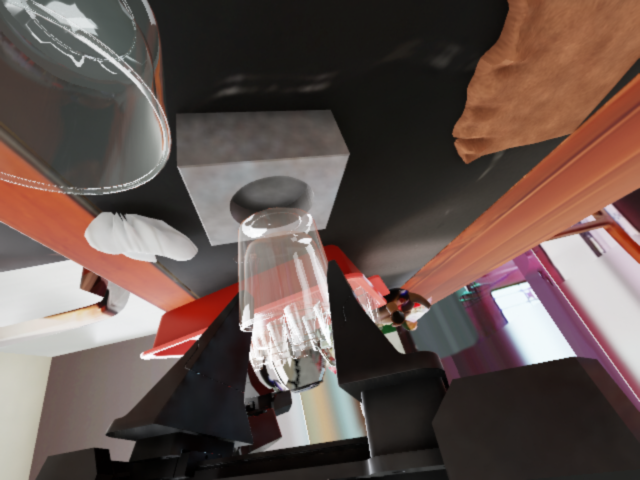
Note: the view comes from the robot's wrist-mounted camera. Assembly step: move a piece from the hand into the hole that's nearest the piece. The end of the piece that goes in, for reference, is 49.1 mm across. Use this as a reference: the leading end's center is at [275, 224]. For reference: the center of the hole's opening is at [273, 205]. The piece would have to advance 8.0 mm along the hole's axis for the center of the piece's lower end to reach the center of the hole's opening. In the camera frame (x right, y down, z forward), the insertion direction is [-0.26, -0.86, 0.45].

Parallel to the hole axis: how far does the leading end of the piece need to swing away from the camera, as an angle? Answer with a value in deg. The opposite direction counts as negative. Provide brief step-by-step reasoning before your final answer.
Leading end at [275, 224]
50 mm back along its center line: [290, 304]
If it were straight, that would be at [292, 301]
The difference has a component of 2.2 px away from the camera
At about 0.48 px/mm, that's 2.2 / 0.48 = 4.6 mm
Its rear end leans asin(4.6 / 50) = 5° that way, so its leading end points towards the camera
Answer: 5
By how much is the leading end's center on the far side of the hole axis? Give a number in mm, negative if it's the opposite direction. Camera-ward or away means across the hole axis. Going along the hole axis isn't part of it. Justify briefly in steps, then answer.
Leading end at [275, 224], hole at [273, 205]
Gap along the axis ≈ 8.0 mm
Pushed straight in, it lands at [273, 214]
Its miss has a component of 8.0 px away from the camera
Scale that way ≈ 0.94 px/mm
Offset = 8.0 / 0.94 = 8.5 mm
Answer: 8.5
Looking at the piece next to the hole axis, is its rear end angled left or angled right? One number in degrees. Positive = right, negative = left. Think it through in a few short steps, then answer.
Leading end at [275, 224]
50 mm back along its center line: [290, 304]
If it were straight, that would be at [292, 301]
The difference has a component of 2.8 px left
At about 1.86 px/mm, that's 2.8 / 1.86 = 1.5 mm
Its rear end leans asin(1.5 / 50) = 2° that way, so its leading end points right
Answer: -2
